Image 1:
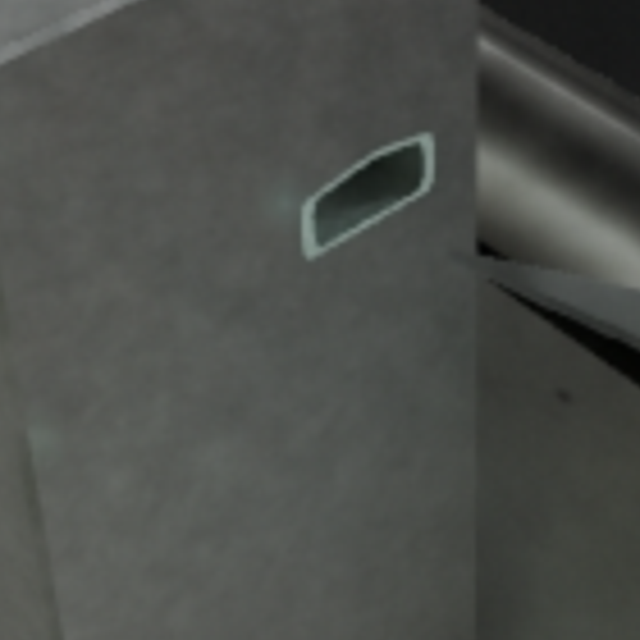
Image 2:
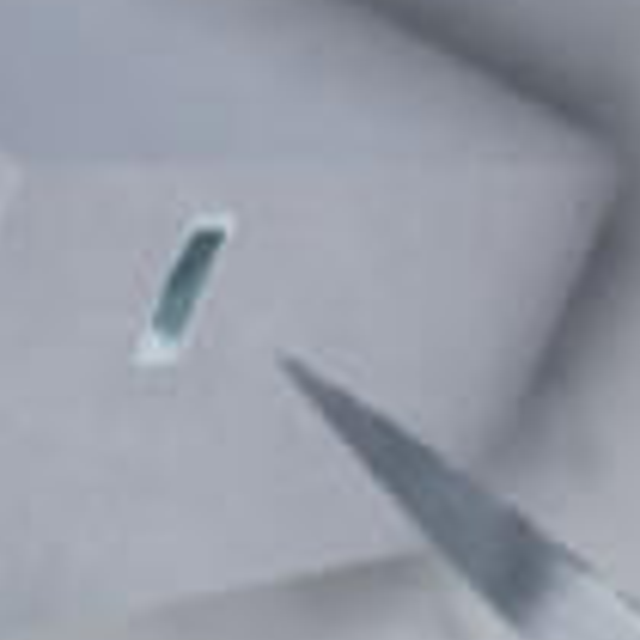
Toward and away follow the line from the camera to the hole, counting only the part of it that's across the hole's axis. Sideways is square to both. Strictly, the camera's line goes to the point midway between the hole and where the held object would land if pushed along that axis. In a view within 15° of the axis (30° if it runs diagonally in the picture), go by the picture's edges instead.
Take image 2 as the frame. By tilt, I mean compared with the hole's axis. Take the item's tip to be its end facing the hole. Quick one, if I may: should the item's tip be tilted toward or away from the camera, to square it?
Toward
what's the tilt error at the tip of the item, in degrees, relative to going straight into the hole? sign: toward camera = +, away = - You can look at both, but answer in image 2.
-20°
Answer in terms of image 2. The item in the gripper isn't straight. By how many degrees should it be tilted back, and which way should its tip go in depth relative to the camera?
20°, tip toward the camera
